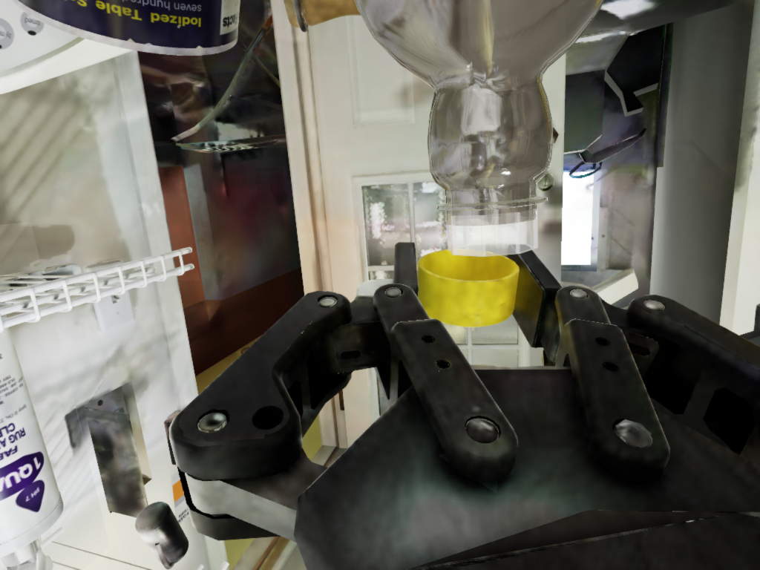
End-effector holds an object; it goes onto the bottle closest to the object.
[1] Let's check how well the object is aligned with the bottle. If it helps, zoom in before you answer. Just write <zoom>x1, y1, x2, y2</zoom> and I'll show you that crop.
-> <zoom>310, 160, 550, 400</zoom>
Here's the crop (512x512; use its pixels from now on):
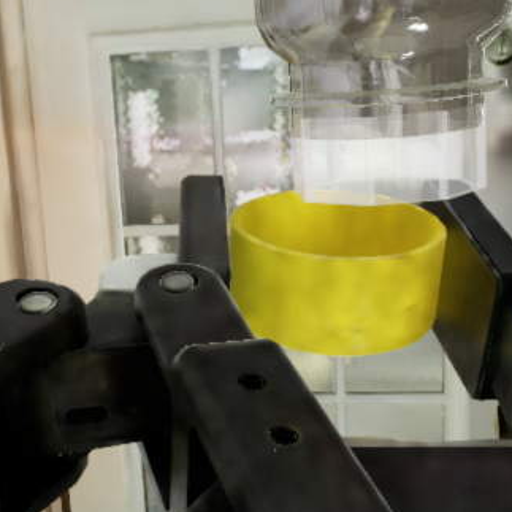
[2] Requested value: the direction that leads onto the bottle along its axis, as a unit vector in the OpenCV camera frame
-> [-0.07, -0.97, -0.22]
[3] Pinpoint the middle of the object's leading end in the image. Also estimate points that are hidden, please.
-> [336, 221]
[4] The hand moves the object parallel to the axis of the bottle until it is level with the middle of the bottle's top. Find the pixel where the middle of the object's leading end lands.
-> [335, 190]
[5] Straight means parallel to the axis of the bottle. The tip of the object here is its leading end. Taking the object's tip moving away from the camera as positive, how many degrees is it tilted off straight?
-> -9°
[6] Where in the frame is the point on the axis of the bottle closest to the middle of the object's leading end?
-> [387, 221]
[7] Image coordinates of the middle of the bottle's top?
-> [386, 190]
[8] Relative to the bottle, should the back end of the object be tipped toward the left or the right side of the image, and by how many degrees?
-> Toward the right side, 6 degrees
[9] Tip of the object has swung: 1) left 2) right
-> 2
